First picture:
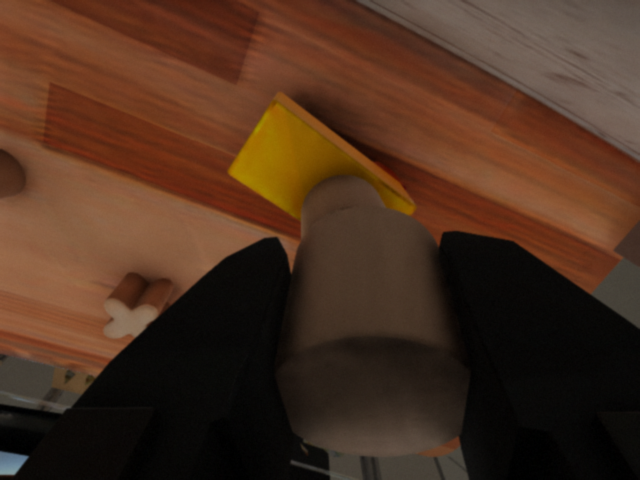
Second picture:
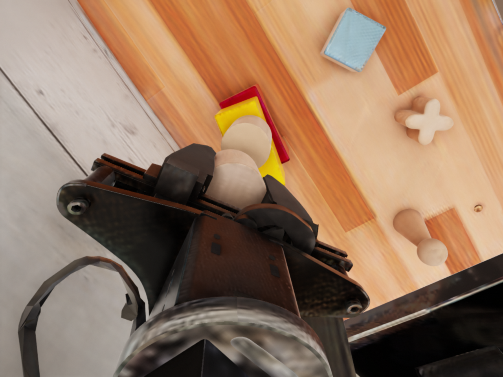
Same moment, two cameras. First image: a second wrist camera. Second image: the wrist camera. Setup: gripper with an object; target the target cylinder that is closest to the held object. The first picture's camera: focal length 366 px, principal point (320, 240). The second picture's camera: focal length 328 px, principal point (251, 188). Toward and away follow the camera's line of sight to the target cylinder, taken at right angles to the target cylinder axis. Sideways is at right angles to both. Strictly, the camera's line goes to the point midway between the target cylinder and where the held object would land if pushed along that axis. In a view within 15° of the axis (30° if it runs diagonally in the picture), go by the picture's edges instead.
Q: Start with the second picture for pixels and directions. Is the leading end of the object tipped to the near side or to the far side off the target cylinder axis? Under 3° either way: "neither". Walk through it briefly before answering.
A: Leading end at (230, 177)
30 mm back along its center line: (232, 196)
If it were straight, that would be at (220, 200)
The difference has a component of 7.8 px to the near side
At about 2.16 px/mm, that's 7.8 / 2.16 = 3.6 mm
Its back end leans asin(3.6 / 30) = 7° that way, so its leading end points to the far side
So: far side
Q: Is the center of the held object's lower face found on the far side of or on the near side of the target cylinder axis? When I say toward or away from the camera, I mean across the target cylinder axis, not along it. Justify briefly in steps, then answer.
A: The second picture: leading end at (230, 177), target cylinder at (245, 147)
The first picture: leading end at (366, 267), target cylinder at (352, 255)
Let g be the gap along the axis, d the offset away from the second picture's camera, and s the offset to the right in the second picture
s ≈ -1.2 mm
In the second picture it looks 16.6 mm out along the axis: 0.26 g + 0.97 d + 0.01 s = 16.6
In the first picture it looks 3.1 mm out along the axis: 0.5 g - 0.86 d - 0.08 s = 3.1
Solving: g = 24.3 mm, d = 10.6 mm
So: far side
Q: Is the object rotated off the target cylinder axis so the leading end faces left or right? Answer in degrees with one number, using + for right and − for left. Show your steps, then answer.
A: Leading end at (230, 177)
30 mm back along its center line: (232, 196)
If it were straight, that would be at (220, 200)
The difference has a component of 10.2 px right
At about 2.37 px/mm, that's 10.2 / 2.37 = 4.3 mm
Its back end leans asin(4.3 / 30) = 8° that way, so its leading end points left
So: -8
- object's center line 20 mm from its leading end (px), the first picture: (369, 346)
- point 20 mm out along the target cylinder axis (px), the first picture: (363, 297)
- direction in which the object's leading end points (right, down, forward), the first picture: [0.08, -0.57, 0.82]
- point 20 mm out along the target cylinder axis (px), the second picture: (241, 157)
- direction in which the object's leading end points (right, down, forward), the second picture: [-0.10, -0.30, 0.95]
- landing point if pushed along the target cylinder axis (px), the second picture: (236, 163)
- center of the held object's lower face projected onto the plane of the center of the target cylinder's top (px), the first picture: (351, 219)
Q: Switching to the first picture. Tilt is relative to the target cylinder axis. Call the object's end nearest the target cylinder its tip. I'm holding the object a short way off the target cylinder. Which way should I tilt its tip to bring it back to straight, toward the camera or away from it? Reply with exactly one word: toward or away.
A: away
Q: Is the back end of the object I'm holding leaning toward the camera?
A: No.
